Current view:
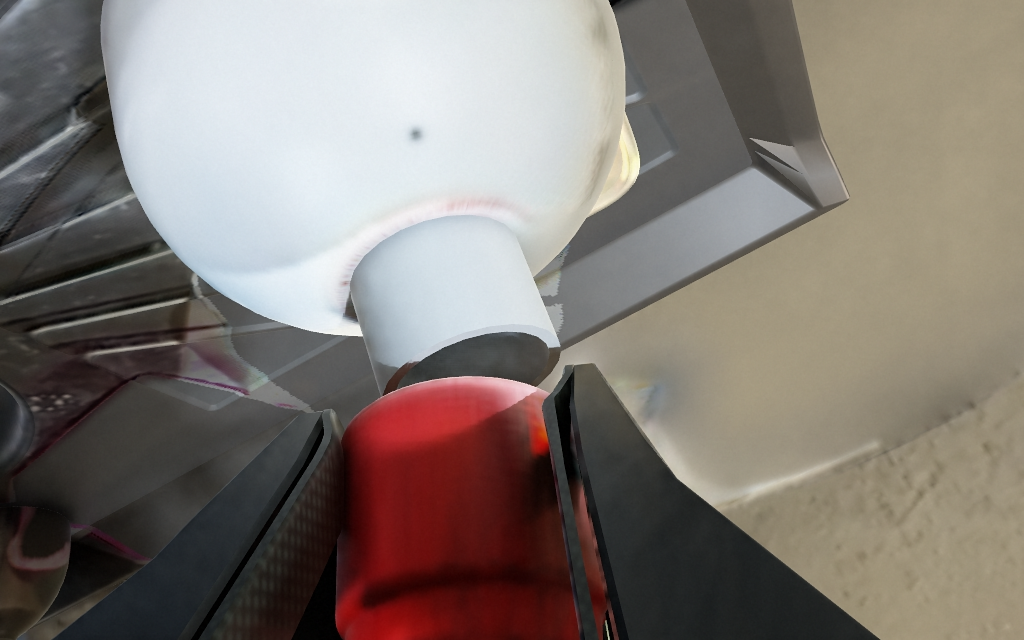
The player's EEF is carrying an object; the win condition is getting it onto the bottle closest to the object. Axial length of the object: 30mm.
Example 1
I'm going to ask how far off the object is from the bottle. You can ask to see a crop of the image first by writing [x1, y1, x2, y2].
[160, 170, 630, 640]
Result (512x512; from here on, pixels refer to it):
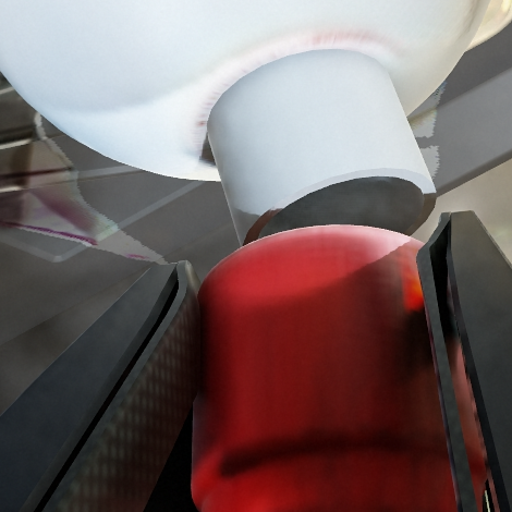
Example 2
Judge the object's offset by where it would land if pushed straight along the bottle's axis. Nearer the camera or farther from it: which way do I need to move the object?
Farther from it.
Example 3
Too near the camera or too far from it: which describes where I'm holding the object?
Too near the camera.
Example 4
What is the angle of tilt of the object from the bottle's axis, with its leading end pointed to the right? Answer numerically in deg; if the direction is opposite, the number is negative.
+13
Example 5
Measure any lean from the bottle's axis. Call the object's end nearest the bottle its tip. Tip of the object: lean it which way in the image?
Left
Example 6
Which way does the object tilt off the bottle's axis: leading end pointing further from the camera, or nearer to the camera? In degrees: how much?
8 deg further
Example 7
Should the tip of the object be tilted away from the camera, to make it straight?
No
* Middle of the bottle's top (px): (341, 225)
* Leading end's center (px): (329, 290)
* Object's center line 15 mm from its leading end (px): (337, 422)
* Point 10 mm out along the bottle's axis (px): (369, 305)
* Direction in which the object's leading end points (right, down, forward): [-0.08, -0.80, 0.59]
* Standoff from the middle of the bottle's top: 7.1 mm
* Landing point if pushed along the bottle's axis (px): (310, 233)
